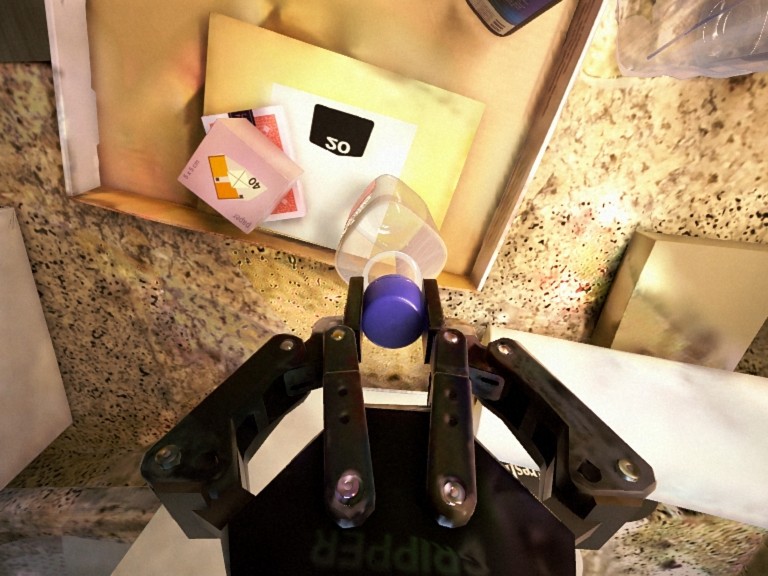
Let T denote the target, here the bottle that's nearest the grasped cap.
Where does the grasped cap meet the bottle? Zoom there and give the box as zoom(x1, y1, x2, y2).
zoom(340, 240, 440, 340)
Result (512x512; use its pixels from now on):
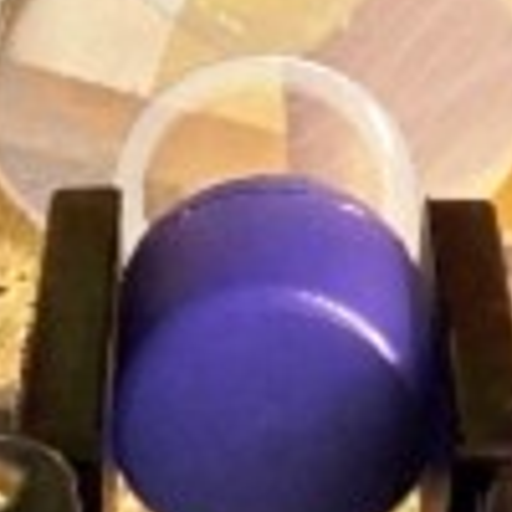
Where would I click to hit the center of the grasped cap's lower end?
(269, 305)
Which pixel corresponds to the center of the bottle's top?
(265, 274)
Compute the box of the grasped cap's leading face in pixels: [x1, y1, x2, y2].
[118, 170, 421, 429]
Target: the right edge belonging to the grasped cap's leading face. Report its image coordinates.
(422, 299)
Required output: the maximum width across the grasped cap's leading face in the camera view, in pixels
303 px
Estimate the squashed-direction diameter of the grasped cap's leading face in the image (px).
259 px
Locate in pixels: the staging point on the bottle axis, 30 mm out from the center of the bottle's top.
(272, 431)
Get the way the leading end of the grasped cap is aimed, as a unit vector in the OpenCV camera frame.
[0.01, -0.49, 0.87]
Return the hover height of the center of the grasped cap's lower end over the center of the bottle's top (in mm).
8.3 mm
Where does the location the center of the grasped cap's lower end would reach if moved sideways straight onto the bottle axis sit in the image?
(267, 312)
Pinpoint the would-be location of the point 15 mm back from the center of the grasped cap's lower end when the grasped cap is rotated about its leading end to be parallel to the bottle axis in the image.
(273, 383)
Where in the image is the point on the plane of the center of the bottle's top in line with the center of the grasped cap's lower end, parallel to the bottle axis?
(268, 266)
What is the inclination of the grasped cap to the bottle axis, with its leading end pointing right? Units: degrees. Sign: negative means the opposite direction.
1
